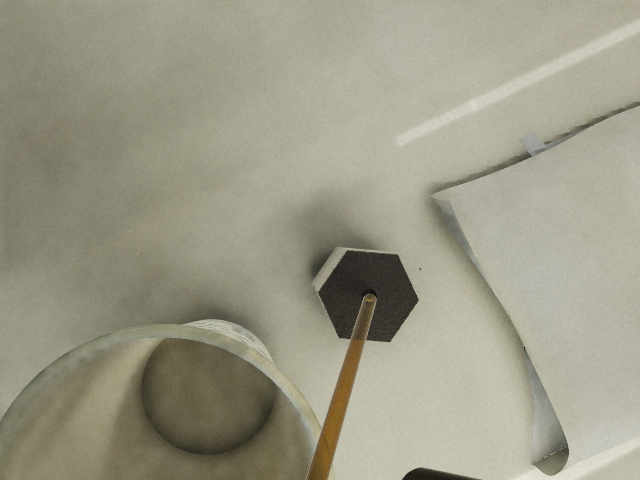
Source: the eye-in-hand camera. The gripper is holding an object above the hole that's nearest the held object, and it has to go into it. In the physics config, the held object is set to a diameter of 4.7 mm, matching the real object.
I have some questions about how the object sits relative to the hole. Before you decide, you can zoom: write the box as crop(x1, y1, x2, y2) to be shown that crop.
crop(340, 280, 440, 380)
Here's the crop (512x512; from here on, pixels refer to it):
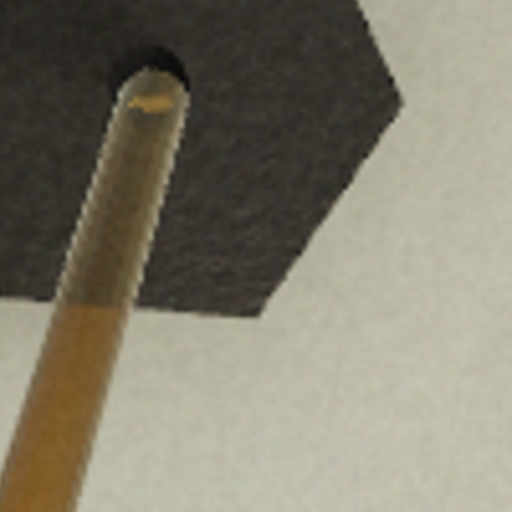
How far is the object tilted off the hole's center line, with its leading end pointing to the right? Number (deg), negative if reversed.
15
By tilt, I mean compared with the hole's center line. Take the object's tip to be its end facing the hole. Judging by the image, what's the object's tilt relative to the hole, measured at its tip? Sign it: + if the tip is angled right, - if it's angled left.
15°
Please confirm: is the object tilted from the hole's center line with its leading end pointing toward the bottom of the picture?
no
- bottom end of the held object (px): (155, 96)
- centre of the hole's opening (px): (147, 84)
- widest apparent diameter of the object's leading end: 68 px
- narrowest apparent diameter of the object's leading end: 60 px
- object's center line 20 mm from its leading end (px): (117, 224)
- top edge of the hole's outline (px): (147, 43)
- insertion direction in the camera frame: [-0.06, -0.01, 1.00]
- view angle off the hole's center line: 10°
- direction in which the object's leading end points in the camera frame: [0.20, -0.33, 0.92]
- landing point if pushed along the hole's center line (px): (147, 90)
